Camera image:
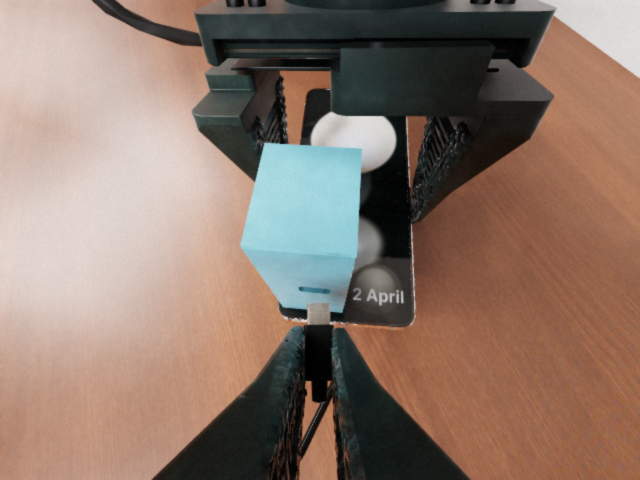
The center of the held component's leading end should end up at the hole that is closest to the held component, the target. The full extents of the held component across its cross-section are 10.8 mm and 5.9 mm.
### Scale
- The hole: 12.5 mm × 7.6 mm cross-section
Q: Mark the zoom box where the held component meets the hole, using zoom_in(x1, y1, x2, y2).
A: zoom_in(210, 270, 380, 440)
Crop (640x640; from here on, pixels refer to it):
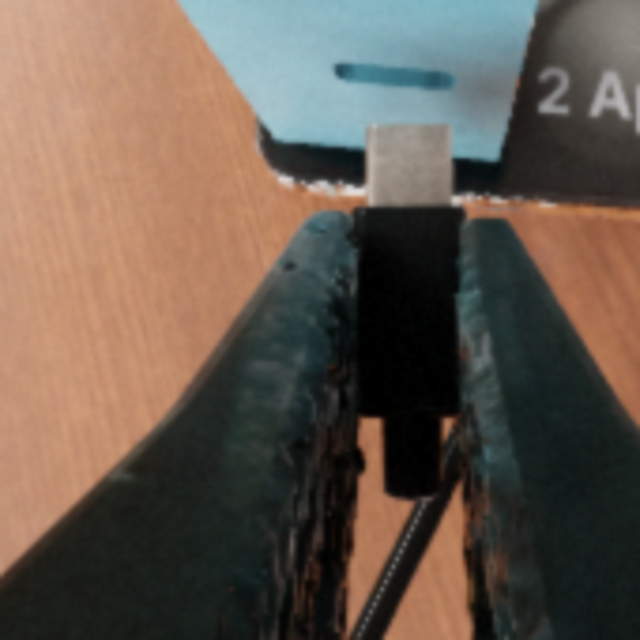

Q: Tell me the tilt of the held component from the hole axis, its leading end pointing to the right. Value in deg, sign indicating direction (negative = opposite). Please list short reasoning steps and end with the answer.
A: Leading end at [408, 125]
30 mm back along its center line: [412, 475]
If it were straight, that would be at [372, 479]
The difference has a component of 40.4 px to the right
At about 11.64 px/mm, that's 40.4 / 11.64 = 3.5 mm
Its rear end leans asin(3.5 / 30) = 7° that way, so its leading end points to the left
So: -7

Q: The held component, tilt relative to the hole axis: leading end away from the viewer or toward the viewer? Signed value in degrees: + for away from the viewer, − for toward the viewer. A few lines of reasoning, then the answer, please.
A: If it were straight, the held component would be seen about 78° from end-on
It's seen about 85° from end-on
Its rear end leans 85 - 78 = 7° away from the viewer, so its leading end points toward the viewer
So: -7

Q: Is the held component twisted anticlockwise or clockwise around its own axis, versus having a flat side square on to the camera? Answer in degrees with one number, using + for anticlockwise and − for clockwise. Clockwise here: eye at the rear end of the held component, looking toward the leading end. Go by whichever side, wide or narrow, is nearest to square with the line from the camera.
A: 3

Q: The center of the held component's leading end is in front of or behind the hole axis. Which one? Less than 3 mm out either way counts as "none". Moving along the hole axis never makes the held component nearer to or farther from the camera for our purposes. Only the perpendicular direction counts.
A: In front
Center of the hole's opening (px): [394, 76]
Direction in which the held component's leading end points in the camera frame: [-0.01, -0.95, 0.31]
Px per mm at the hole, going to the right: 9.7
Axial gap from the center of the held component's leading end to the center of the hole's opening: 5.9 mm
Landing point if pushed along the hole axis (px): [414, 65]
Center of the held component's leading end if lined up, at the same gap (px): [388, 134]
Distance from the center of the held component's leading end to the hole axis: 5.7 mm
